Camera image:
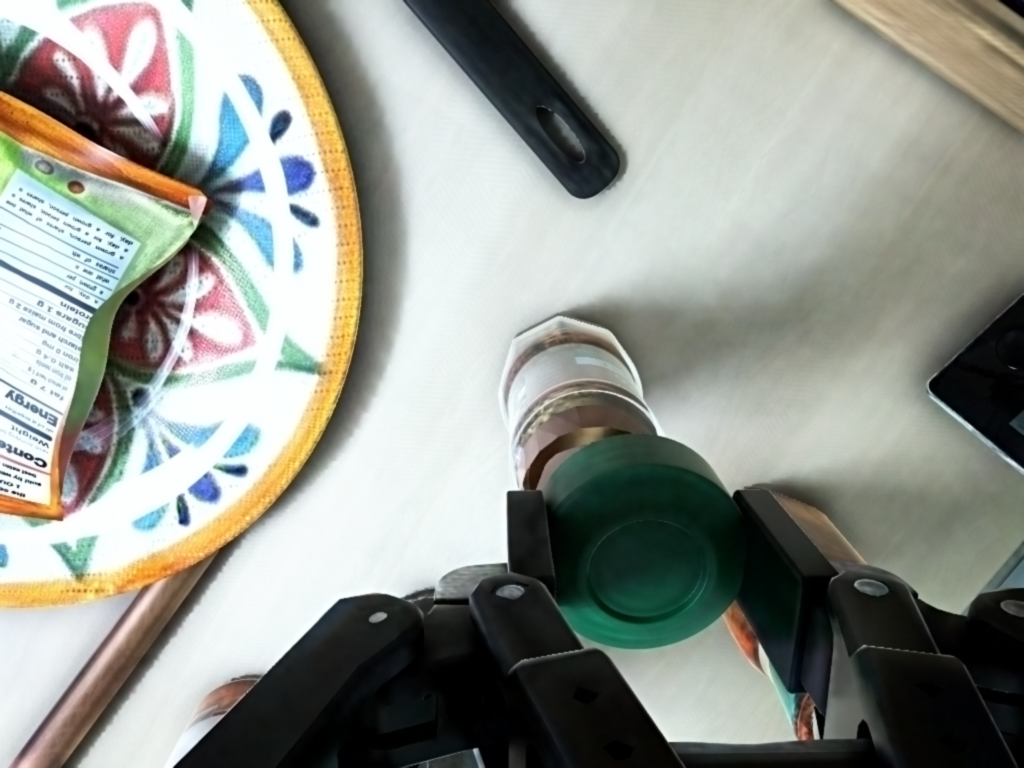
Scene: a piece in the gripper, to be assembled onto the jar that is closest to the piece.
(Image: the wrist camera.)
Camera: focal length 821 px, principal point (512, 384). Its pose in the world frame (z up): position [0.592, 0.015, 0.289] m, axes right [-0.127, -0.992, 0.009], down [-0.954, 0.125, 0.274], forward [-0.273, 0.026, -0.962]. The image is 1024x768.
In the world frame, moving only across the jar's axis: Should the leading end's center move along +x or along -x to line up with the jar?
-x
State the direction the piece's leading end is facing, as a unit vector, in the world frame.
[0.09, 0.00, -1.00]
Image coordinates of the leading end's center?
(630, 520)
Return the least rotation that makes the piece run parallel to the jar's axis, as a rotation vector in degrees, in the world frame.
[0, 5, 0]
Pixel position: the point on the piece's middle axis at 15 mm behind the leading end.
(643, 560)
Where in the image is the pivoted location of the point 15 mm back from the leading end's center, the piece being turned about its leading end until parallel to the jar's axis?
(642, 554)
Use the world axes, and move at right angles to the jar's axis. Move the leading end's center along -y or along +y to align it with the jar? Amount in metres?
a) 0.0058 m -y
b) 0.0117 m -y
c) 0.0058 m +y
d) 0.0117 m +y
c
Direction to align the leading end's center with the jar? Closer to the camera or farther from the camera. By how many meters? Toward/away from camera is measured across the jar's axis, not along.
Farther, 0.0005 m
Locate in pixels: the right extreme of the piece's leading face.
(724, 494)
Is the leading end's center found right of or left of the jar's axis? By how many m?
Right, 0.0059 m
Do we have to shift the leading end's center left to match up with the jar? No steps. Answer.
Yes
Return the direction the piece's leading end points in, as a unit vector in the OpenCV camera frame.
[-0.02, -0.36, 0.93]
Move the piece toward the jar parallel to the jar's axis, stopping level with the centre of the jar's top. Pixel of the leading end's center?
(621, 491)
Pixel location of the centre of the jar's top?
(596, 501)
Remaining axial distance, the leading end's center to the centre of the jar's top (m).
0.0149 m
